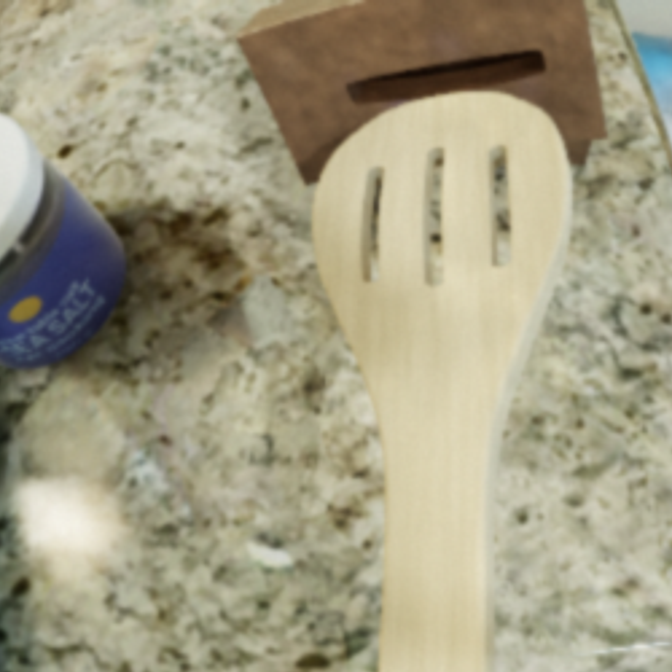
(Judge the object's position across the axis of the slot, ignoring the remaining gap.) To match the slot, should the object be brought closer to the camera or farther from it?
Farther

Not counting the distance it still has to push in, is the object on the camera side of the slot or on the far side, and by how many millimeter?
On the camera side, 5.2 mm.

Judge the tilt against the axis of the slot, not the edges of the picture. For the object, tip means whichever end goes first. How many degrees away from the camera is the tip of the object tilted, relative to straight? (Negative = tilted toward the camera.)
-11°

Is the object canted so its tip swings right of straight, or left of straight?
Left

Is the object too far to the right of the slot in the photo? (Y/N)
Y
